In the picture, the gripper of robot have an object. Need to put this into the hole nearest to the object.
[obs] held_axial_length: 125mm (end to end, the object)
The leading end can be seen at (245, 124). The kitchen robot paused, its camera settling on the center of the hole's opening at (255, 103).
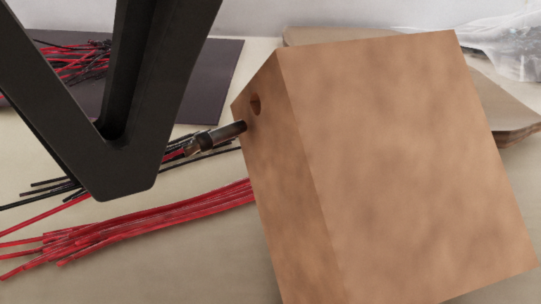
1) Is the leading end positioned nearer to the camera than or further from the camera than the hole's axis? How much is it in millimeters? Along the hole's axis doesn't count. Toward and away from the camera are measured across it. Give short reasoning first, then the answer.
Leading end at (245, 124), hole at (255, 103)
Gap along the axis ≈ 1.5 mm
Pushed straight in, it lands at (250, 123)
Its miss has a component of 8.2 px further from the camera
Scale that way ≈ 1.4 px/mm
Offset = 8.2 / 1.4 = 5.9 mm
Answer: Further, 5.9 mm
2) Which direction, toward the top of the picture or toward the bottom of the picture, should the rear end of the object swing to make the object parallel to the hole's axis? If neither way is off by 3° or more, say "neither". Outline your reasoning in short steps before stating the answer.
Leading end at (245, 124)
50 mm back along its center line: (66, 197)
If it were straight, that would be at (53, 156)
The difference has a component of 43.1 px toward the bottom of the picture
At about 4.14 px/mm, that's 43.1 / 4.14 = 10.4 mm
Its rear end leans asin(10.4 / 50) = 12° that way, so its leading end points toward the top of the picture
Answer: Up
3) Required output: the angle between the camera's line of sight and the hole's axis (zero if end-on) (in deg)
67°
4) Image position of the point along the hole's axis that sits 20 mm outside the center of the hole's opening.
(183, 114)
